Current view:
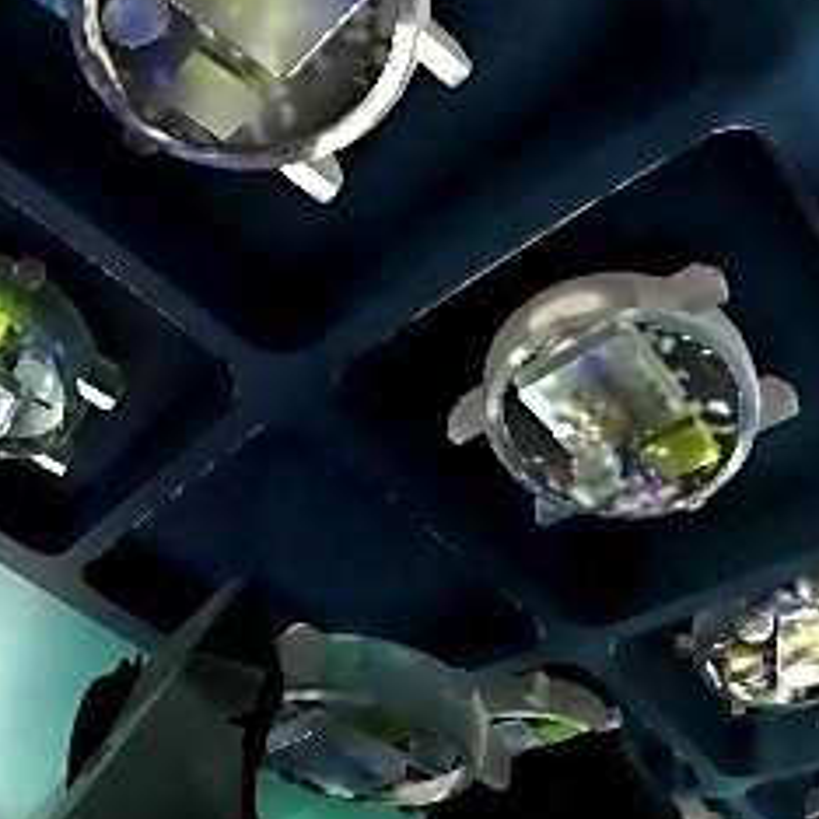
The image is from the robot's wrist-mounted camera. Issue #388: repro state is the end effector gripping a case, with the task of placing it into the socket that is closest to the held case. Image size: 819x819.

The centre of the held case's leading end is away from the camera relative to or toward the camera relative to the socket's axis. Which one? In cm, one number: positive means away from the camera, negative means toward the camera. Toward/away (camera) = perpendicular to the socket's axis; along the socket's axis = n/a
-1.06

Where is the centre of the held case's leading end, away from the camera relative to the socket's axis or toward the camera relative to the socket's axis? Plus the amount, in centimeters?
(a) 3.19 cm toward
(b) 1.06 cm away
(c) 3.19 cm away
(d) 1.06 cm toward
d

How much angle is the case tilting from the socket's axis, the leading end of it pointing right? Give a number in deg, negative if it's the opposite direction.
0

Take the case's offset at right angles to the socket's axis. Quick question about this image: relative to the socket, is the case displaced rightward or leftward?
It's displaced rightward.

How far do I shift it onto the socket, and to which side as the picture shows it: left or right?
13.1 mm to the left

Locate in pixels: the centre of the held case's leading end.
(364, 698)

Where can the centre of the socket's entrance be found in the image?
(302, 606)

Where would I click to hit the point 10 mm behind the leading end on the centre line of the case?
(352, 758)

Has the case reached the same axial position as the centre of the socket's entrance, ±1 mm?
no

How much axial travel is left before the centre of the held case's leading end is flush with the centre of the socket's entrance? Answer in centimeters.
2.05 cm

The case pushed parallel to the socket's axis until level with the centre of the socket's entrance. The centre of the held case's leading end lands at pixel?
(386, 588)
